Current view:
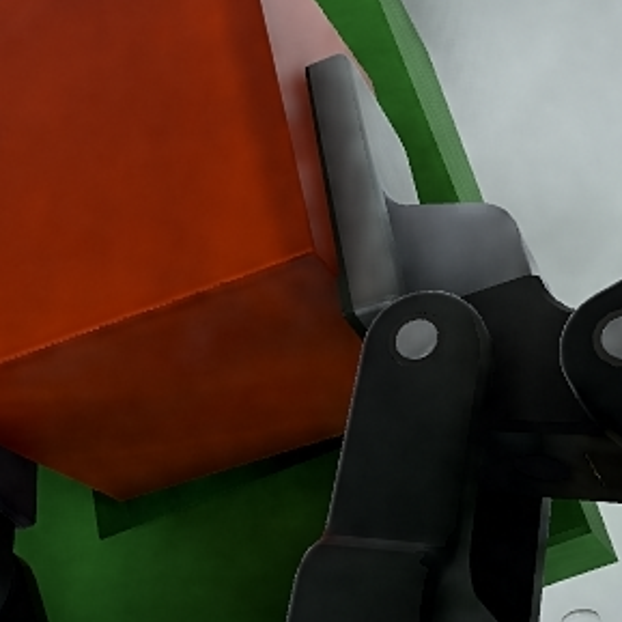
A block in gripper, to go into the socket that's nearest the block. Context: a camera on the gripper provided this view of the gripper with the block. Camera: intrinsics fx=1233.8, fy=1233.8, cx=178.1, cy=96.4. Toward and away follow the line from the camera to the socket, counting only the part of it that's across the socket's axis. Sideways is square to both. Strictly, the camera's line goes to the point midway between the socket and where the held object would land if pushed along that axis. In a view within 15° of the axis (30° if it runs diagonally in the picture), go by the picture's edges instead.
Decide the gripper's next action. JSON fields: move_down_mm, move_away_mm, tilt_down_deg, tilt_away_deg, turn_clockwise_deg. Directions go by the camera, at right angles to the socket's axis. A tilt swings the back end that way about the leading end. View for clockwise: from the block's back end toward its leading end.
{"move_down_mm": 5.6, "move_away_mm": 4.2, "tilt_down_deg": -1, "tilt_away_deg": 1, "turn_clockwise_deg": -4}
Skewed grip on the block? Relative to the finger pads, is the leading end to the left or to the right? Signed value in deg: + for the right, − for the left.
1.0
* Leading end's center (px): (251, 283)
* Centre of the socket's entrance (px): (223, 308)
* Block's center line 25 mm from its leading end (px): (172, 214)
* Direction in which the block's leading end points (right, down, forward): [0.46, 0.48, 0.75]
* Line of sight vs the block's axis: 33.1 degrees
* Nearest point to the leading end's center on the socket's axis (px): (209, 296)
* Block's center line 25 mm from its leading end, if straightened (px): (172, 210)
